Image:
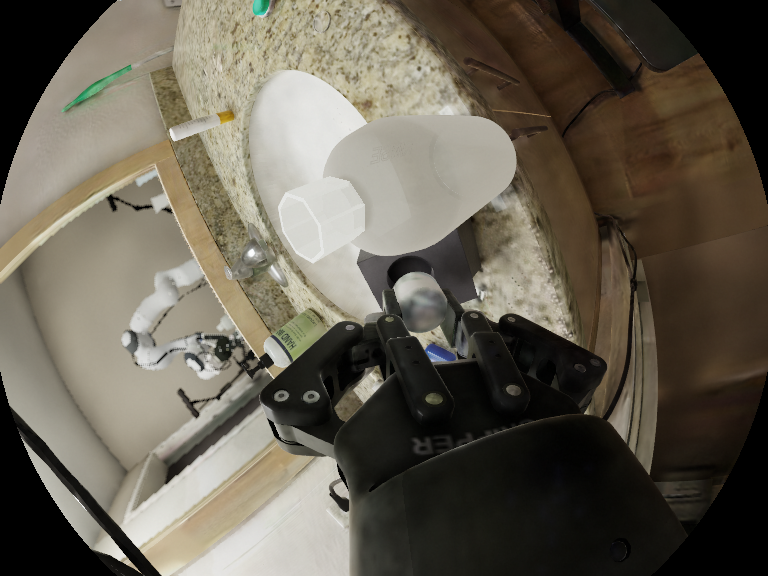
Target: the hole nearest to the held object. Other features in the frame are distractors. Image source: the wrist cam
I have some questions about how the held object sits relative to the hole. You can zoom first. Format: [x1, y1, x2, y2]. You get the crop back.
[350, 220, 460, 330]
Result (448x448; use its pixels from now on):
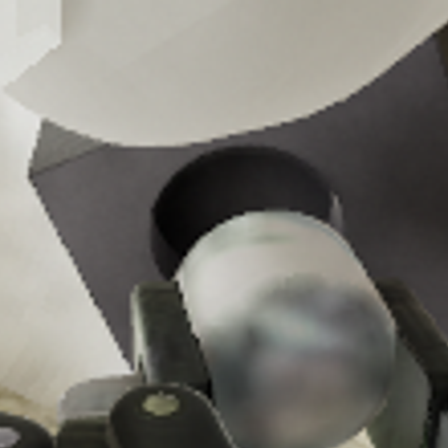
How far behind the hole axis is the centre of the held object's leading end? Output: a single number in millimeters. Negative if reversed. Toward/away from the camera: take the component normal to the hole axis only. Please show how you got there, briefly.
Leading end at (267, 302), hole at (246, 234)
Gap along the axis ≈ 20.4 mm
Pushed straight in, it lands at (259, 238)
Its miss has a component of 6.3 px away from the viewer
Scale that way ≈ 5.14 px/mm
Offset = 6.3 / 5.14 = 1.2 mm
=> 1.2
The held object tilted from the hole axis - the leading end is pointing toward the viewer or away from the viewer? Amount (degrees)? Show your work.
Leading end at (267, 302)
20 mm back along its center line: (294, 367)
If it were straight, that would be at (277, 378)
The difference has a component of 8.5 px toward the viewer
At about 5.8 px/mm, that's 8.5 / 5.8 = 1.5 mm
Its tail end leans asin(1.5 / 20) = 4° that way, so its leading end points away from the viewer
=> away, 4°
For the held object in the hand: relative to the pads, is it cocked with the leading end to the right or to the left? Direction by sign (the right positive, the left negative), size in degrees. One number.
-1
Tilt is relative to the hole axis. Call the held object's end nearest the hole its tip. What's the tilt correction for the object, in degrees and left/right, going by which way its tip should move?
7° right
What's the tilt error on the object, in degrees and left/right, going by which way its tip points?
7° left
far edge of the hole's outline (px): (256, 315)
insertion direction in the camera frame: [0.03, -0.51, 0.86]
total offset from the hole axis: 2.5 mm
